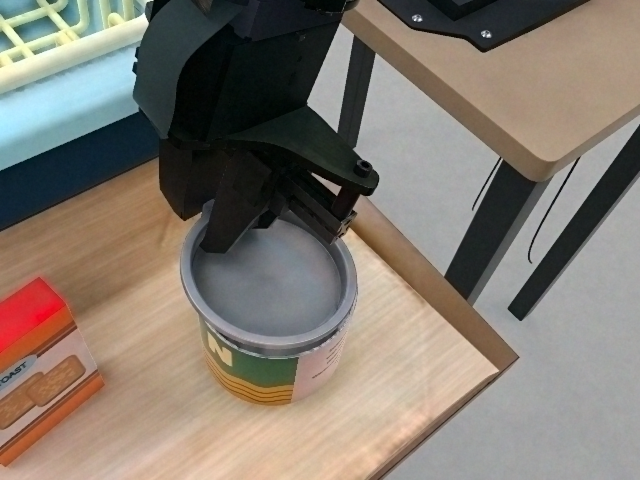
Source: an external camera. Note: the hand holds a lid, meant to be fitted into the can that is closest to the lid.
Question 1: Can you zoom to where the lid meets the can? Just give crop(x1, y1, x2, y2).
crop(70, 140, 400, 470)
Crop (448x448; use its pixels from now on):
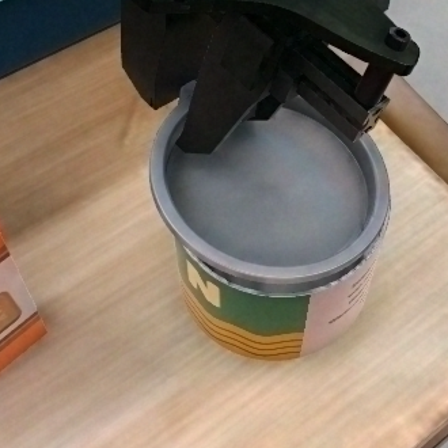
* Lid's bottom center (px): x=267, y=188
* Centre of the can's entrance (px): x=281, y=194
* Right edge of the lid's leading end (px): x=367, y=203
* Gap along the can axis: 8 mm
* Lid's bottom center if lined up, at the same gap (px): x=282, y=180
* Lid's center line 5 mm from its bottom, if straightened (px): x=268, y=178
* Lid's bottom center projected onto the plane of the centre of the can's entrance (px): x=266, y=202

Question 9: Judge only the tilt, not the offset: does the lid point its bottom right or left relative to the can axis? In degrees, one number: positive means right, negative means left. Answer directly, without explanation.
-9

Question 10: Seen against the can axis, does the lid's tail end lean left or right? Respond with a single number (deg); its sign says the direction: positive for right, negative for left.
9

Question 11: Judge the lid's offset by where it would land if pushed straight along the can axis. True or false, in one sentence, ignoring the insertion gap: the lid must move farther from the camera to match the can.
True, it must move farther from the camera.

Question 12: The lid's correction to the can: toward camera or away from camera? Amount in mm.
Away from camera, 3 mm.

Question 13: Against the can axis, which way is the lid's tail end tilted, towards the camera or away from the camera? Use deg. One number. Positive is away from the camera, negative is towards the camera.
4

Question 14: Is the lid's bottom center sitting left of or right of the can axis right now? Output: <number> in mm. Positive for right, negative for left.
-4

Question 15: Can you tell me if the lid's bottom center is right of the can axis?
No
